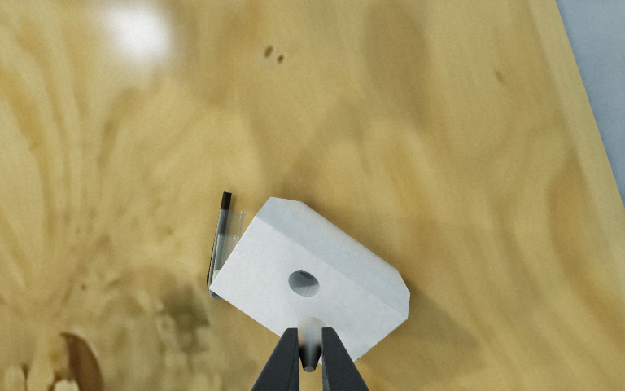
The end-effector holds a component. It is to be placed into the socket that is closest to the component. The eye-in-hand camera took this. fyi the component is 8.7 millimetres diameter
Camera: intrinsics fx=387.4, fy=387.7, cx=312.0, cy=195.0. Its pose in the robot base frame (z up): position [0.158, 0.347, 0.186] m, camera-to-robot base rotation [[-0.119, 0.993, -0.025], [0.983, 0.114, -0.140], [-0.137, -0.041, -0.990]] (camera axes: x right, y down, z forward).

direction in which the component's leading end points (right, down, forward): [0.03, -0.41, 0.91]
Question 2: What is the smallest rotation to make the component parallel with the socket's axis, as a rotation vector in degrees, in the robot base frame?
[12, 5, -7]
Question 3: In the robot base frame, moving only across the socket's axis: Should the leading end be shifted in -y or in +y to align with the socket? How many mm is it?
-y, 6.4 mm
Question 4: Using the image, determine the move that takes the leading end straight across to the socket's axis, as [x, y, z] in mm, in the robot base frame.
[-3.9, -6.4, 1.6]
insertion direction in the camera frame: [0.28, -0.46, 0.85]
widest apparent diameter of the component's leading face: 30 px
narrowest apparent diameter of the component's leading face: 23 px
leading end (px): x=311, y=328
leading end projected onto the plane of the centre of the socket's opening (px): x=322, y=298
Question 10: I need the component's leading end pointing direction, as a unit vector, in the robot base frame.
[-0.43, -0.14, -0.89]
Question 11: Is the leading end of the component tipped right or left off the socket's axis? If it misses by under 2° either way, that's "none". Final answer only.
left
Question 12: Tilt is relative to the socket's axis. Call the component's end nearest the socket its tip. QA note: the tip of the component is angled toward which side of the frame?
Left
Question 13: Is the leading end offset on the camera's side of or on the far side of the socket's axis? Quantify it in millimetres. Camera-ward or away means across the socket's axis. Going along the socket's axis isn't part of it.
far side, 2.4 mm
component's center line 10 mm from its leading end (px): x=309, y=355
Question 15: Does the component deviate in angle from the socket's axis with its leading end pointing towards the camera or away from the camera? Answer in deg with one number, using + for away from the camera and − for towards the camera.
+8
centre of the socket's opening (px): x=303, y=284
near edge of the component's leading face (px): x=315, y=317
